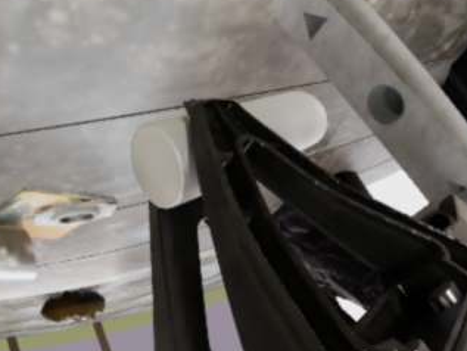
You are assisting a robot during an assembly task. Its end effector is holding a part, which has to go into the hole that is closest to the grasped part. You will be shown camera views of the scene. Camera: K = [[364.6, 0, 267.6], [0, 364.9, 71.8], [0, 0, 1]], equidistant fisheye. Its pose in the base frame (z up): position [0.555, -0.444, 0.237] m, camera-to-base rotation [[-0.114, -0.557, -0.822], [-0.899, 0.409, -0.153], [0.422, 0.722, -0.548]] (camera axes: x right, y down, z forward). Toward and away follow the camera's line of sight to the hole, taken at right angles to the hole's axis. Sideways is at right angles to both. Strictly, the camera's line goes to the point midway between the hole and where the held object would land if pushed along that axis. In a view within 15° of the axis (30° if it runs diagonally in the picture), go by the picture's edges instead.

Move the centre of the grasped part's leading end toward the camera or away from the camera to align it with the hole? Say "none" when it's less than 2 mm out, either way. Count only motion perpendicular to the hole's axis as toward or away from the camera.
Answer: none

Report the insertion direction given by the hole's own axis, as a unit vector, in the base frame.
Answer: [-0.65, -0.73, -0.21]

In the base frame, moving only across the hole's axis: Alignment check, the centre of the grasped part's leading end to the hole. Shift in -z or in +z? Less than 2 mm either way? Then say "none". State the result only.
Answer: +z

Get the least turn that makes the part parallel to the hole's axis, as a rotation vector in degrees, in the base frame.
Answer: [-3, 1, 6]

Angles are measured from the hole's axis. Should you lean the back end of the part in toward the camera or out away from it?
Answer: away

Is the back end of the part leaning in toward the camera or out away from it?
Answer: toward
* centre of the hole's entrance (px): [384, 104]
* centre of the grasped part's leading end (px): [302, 118]
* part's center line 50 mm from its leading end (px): [207, 148]
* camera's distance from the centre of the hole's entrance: 19.6 cm
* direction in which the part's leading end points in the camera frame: [0.55, -0.05, 0.83]
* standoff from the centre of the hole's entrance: 73.4 mm
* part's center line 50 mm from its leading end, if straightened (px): [193, 151]
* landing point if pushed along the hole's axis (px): [380, 91]
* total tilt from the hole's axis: 6°
